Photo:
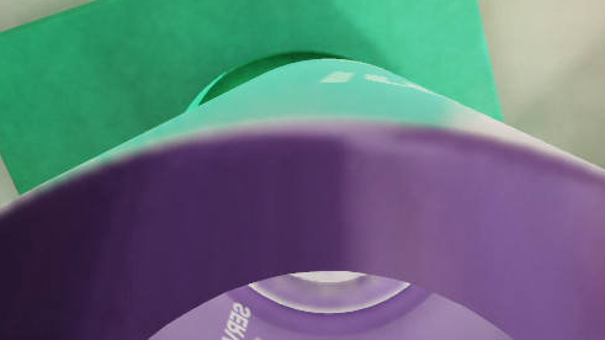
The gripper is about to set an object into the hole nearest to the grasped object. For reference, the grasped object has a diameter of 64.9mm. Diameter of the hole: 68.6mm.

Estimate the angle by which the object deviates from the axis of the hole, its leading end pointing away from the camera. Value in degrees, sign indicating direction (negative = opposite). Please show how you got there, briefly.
Leading end at (327, 193)
50 mm back along its center line: (328, 280)
If it were straight, that would be at (331, 295)
The difference has a component of 15.0 px nearer to the camera
At about 5.85 px/mm, that's 15.0 / 5.85 = 2.6 mm
Its back end leans asin(2.6 / 50) = 3° that way, so its leading end points further from the camera
Answer: 3
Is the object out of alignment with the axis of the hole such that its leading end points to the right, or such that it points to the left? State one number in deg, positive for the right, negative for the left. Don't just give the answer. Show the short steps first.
Leading end at (327, 193)
50 mm back along its center line: (328, 280)
If it were straight, that would be at (331, 295)
The difference has a component of 3.7 px to the left
At about 6.47 px/mm, that's 3.7 / 6.47 = 0.6 mm
Its back end leans asin(0.6 / 50) = 1° that way, so its leading end points to the right
Answer: 1
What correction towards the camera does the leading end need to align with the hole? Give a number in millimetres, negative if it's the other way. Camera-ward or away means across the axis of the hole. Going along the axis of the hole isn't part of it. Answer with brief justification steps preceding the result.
Leading end at (327, 193), hole at (302, 191)
Gap along the axis ≈ 2.5 mm
Pushed straight in, it lands at (327, 190)
Its miss has a component of 2.0 px nearer to the camera
Scale that way ≈ 3.85 px/mm
Offset = 2.0 / 3.85 = 0.5 mm
Answer: -0.5
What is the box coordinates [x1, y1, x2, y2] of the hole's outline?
[164, 50, 442, 315]
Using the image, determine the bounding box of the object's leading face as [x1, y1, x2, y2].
[220, 85, 436, 293]
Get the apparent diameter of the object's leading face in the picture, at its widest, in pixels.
216 px
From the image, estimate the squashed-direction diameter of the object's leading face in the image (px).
208 px
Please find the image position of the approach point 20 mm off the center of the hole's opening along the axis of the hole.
(299, 221)
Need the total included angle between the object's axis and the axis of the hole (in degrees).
3°
